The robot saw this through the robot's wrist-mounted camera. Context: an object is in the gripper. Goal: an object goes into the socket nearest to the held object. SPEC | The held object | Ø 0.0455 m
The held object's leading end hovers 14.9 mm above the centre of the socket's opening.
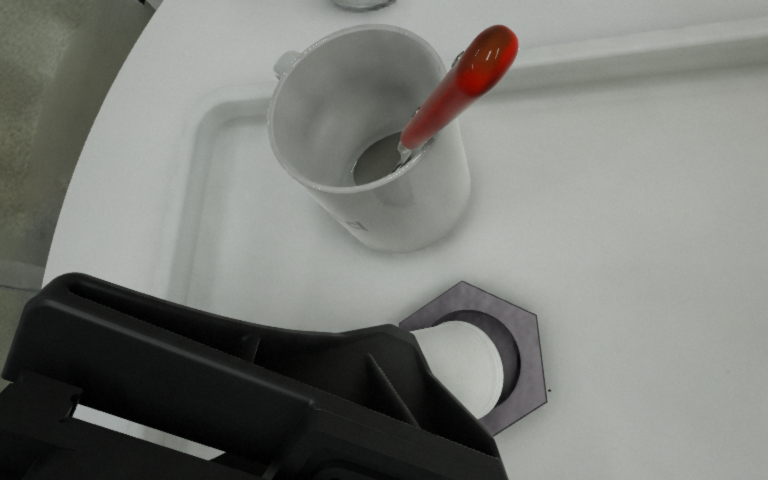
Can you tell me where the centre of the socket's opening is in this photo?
(468, 360)

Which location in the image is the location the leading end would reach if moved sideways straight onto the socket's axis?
(465, 359)

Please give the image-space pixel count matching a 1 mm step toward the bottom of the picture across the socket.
2.1

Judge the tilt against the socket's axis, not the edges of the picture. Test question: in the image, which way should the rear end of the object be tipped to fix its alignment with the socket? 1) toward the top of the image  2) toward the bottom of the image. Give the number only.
1

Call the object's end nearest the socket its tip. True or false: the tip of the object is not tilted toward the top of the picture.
False

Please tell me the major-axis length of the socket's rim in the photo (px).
106

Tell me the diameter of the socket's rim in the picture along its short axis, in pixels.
100

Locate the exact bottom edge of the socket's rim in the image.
(470, 413)

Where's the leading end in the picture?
(459, 369)

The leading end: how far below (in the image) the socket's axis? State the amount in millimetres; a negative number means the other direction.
+5

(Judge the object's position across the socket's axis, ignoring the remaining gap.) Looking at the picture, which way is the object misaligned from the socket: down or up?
Down

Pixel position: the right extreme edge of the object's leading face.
(503, 372)

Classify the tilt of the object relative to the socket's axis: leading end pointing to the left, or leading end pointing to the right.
Right

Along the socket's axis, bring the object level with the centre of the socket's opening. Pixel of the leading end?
(462, 369)

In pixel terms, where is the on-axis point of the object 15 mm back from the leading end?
(441, 373)
